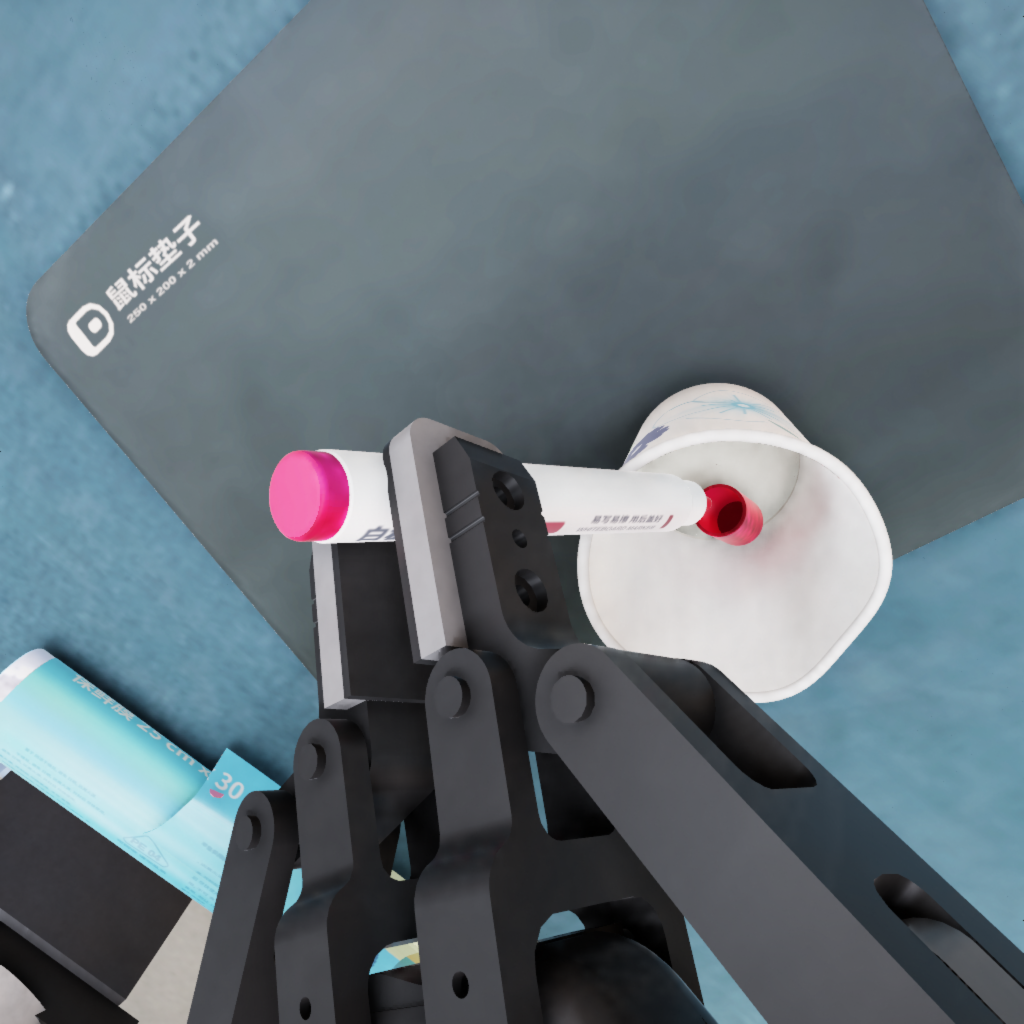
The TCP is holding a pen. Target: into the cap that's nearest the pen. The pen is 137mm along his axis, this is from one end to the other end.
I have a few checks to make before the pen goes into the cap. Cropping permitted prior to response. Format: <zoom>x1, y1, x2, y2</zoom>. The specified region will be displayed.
<zoom>670, 440, 790, 560</zoom>
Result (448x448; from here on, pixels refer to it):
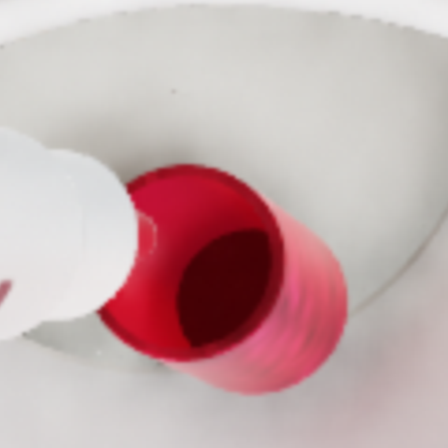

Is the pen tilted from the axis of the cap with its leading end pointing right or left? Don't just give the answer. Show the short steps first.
Leading end at [138, 236]
10 mm back along its center line: [78, 235]
If it were straight, that would be at [108, 218]
The difference has a component of 31.4 px left
At about 14.1 px/mm, that's 31.4 / 14.1 = 2.2 mm
Its back end leans asin(2.2 / 10) = 13° that way, so its leading end points right
So: Right

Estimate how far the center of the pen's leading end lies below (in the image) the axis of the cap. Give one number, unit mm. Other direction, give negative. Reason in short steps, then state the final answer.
Leading end at [138, 236], cap at [182, 262]
Gap along the axis ≈ 15.1 mm
Pushed straight in, it lands at [180, 261]
Its miss has a component of 1.0 px toward the top of the picture
Scale that way ≈ 12.67 px/mm
Offset = 1.0 / 12.67 = 0.1 mm
So: -0.1

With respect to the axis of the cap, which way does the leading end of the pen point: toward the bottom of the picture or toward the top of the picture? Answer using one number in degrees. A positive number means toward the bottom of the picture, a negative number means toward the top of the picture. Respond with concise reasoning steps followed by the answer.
Leading end at [138, 236]
10 mm back along its center line: [78, 235]
If it were straight, that would be at [108, 218]
The difference has a component of 14.3 px toward the bottom of the picture
At about 13.95 px/mm, that's 14.3 / 13.95 = 1.0 mm
Its back end leans asin(1.0 / 10) = 6° that way, so its leading end points toward the top of the picture
So: -6
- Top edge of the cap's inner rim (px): [179, 176]
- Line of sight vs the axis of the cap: 13 degrees
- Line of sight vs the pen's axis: 25 degrees
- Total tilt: 14 degrees
